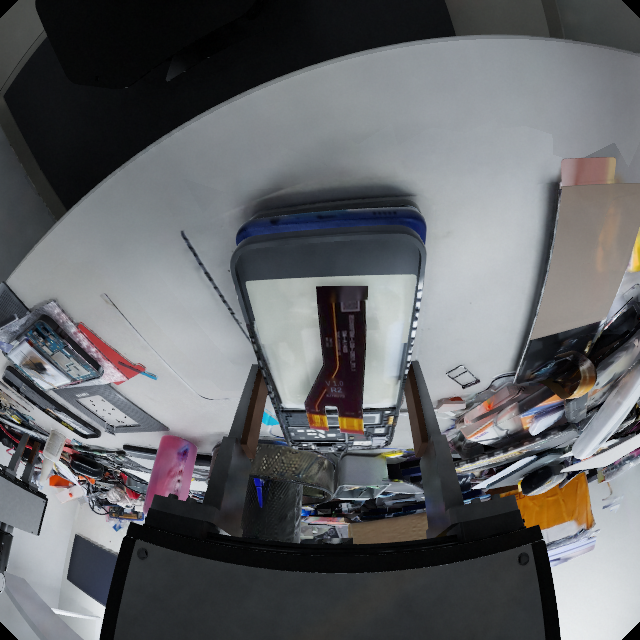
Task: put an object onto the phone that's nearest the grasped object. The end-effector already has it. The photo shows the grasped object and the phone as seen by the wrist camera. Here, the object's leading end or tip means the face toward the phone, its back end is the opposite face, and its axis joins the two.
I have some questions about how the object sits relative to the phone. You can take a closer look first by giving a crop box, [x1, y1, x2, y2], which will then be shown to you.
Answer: [160, 140, 530, 510]
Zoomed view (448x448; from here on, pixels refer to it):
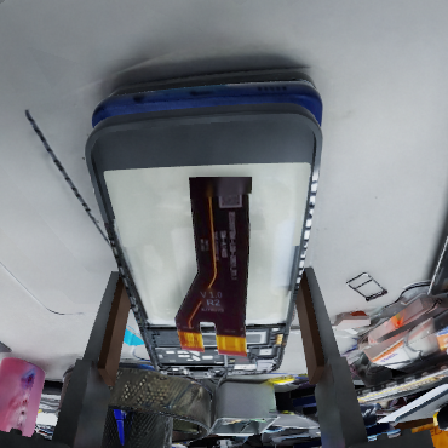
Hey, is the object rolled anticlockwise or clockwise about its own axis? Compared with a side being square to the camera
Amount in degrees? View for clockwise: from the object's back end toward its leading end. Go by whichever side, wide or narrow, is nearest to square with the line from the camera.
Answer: anticlockwise, 3°
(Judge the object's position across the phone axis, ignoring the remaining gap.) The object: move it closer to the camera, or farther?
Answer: Closer
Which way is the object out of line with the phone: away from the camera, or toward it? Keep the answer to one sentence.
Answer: It is out of line away from the camera.
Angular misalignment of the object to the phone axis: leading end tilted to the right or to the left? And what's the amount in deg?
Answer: right, 1°
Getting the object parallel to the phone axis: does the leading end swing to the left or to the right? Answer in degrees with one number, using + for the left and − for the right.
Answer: 1
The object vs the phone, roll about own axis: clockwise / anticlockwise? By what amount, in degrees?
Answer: clockwise, 2°
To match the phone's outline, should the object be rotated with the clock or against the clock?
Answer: against
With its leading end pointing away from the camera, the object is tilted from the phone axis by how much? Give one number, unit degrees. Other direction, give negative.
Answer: 4
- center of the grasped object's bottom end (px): (212,283)
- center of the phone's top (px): (220,266)
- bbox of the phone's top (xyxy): [85, 92, 325, 346]
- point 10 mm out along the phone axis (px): (220,285)
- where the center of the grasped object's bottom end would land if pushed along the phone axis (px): (211,270)
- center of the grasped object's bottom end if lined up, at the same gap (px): (220,279)
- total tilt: 4°
